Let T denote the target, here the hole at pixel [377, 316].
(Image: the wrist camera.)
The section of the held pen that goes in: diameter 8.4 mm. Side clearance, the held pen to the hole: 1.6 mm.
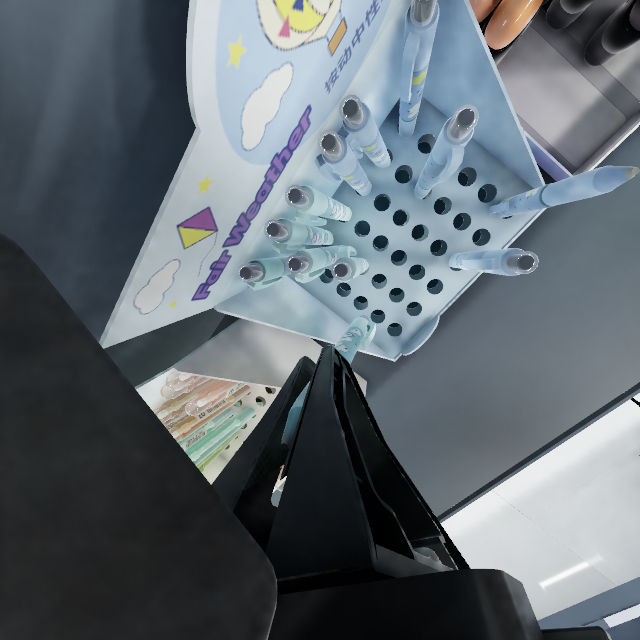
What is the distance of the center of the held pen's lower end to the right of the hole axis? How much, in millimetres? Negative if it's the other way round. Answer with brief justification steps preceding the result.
Leading end at (363, 320), hole at (377, 316)
Gap along the axis ≈ 29.7 mm
Pushed straight in, it lands at (366, 308)
Its miss has a component of 12.6 px to the left
Scale that way ≈ 1.29 px/mm
Offset = 12.6 / 1.29 = 9.8 mm
=> -9.8
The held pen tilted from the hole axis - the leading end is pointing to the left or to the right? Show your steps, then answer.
Leading end at (363, 320)
50 mm back along its center line: (349, 342)
If it were straight, that would be at (357, 350)
The difference has a component of 8.8 px to the left
At about 1.85 px/mm, that's 8.8 / 1.85 = 4.8 mm
Its back end leans asin(4.8 / 50) = 6° that way, so its leading end points to the right
=> right
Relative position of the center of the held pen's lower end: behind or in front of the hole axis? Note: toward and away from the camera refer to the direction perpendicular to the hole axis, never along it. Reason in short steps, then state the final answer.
Leading end at (363, 320), hole at (377, 316)
Gap along the axis ≈ 29.7 mm
Pushed straight in, it lands at (366, 308)
Its miss has a component of 6.6 px toward the viewer
Scale that way ≈ 1.22 px/mm
Offset = 6.6 / 1.22 = 5.4 mm
=> in front
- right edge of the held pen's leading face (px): (369, 321)
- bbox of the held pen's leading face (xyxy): [357, 314, 369, 326]
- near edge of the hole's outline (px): (378, 309)
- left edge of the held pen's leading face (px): (357, 319)
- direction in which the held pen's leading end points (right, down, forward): [0.29, -0.24, 0.93]
